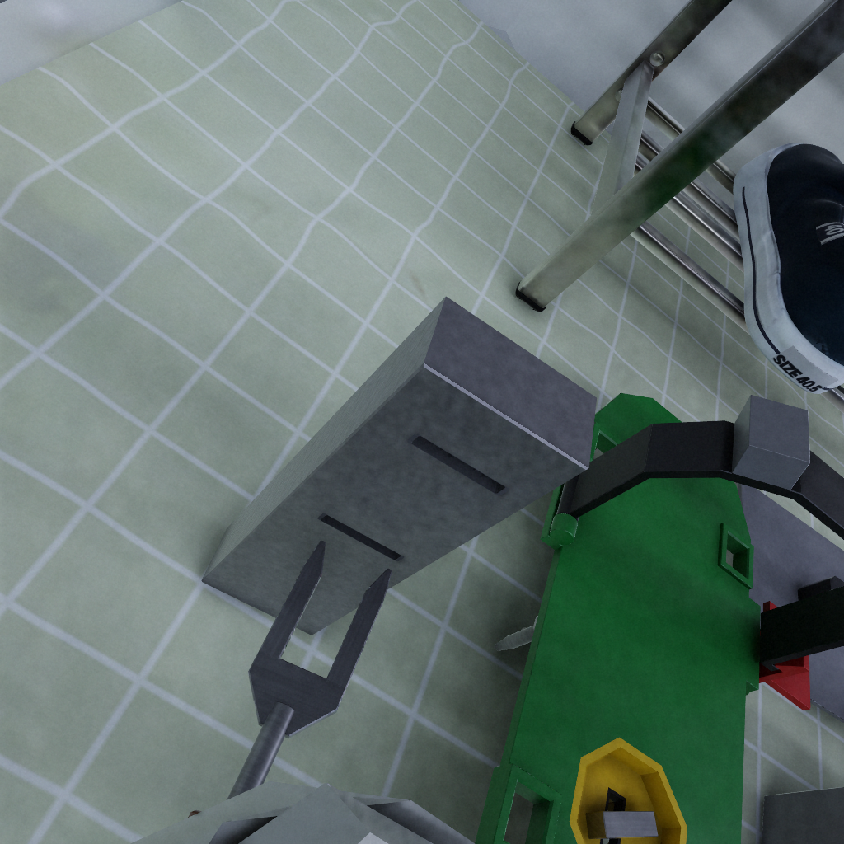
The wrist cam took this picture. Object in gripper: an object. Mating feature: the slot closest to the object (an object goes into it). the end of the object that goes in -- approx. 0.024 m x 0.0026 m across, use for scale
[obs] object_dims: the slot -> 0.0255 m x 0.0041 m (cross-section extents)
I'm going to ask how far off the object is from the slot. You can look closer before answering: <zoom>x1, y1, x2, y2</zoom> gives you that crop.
<zoom>100, 394, 550, 844</zoom>
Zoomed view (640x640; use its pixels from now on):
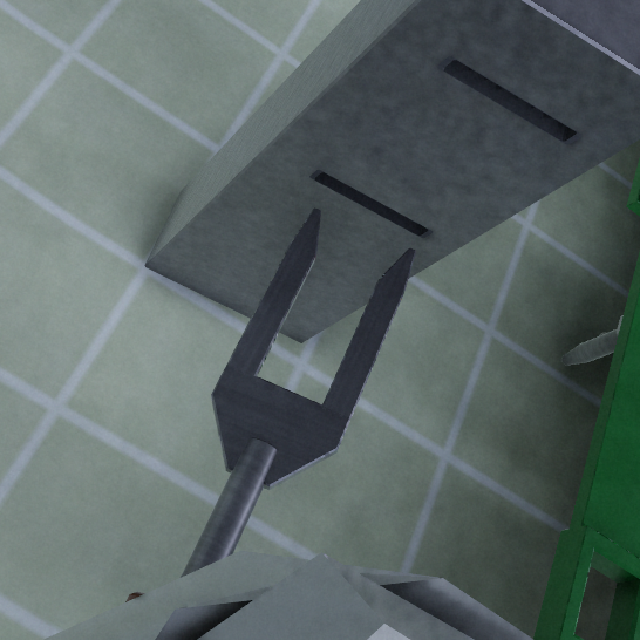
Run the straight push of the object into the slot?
Not yet. Swing the object's back end 6.0° right, pivoting on its leading end. Roll it 21.1° clockwise, as seen from its back end. Then guide it straight in.
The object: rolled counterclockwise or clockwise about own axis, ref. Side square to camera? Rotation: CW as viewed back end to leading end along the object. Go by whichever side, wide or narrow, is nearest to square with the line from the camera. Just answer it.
counterclockwise
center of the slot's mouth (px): (372, 204)
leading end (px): (364, 231)
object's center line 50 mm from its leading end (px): (250, 473)
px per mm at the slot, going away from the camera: 2.5
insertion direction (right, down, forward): [0.23, -0.74, 0.64]
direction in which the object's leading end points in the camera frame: [0.33, -0.70, 0.63]
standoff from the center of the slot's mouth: 6 mm
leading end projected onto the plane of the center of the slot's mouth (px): (373, 205)
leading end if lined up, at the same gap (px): (363, 230)
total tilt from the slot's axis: 6.0°
